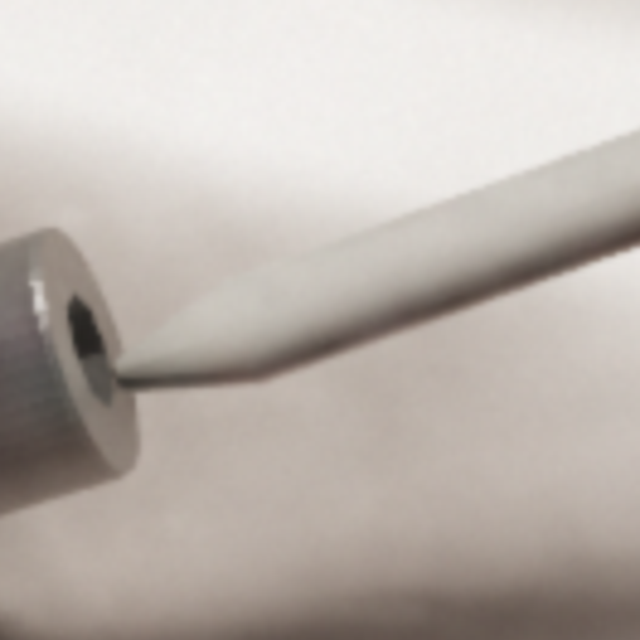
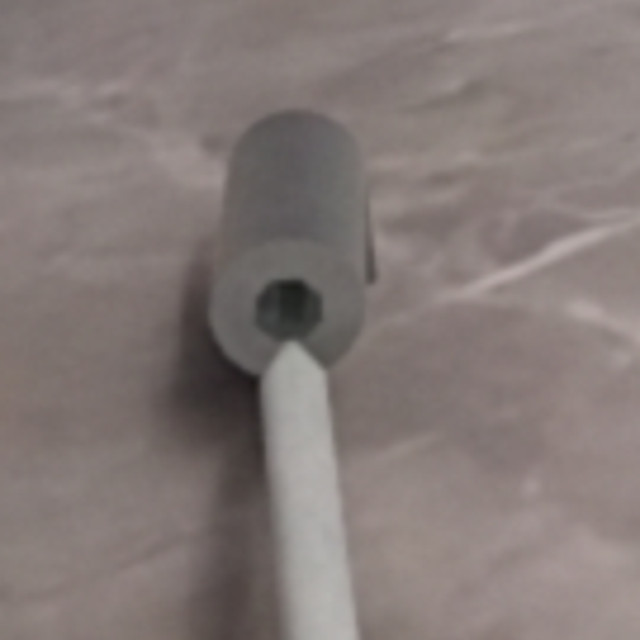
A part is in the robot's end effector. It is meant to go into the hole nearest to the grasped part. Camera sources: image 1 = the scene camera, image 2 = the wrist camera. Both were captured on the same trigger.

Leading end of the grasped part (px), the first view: [117, 378]
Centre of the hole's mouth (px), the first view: [90, 350]
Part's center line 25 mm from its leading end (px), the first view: [515, 233]
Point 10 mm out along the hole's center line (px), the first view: [251, 299]
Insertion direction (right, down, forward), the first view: [-0.93, 0.31, 0.18]
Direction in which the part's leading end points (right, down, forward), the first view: [-0.93, 0.35, 0.13]
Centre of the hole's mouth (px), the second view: [287, 310]
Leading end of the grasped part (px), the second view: [290, 349]
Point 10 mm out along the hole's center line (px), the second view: [285, 355]
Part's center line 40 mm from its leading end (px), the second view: [311, 567]
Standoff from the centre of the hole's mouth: 0.1 mm
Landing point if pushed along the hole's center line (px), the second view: [290, 349]
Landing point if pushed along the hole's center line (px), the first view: [115, 378]
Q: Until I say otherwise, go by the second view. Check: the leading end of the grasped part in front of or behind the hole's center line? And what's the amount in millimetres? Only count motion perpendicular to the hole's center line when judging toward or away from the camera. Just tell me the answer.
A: Behind, 4.2 mm
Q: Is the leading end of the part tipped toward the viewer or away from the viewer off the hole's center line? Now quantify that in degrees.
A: Toward, 1 degree
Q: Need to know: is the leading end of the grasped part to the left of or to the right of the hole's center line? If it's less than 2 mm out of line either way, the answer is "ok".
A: ok
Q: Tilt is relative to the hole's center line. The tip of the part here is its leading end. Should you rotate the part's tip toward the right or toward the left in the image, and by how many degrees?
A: Toward the right, 3°
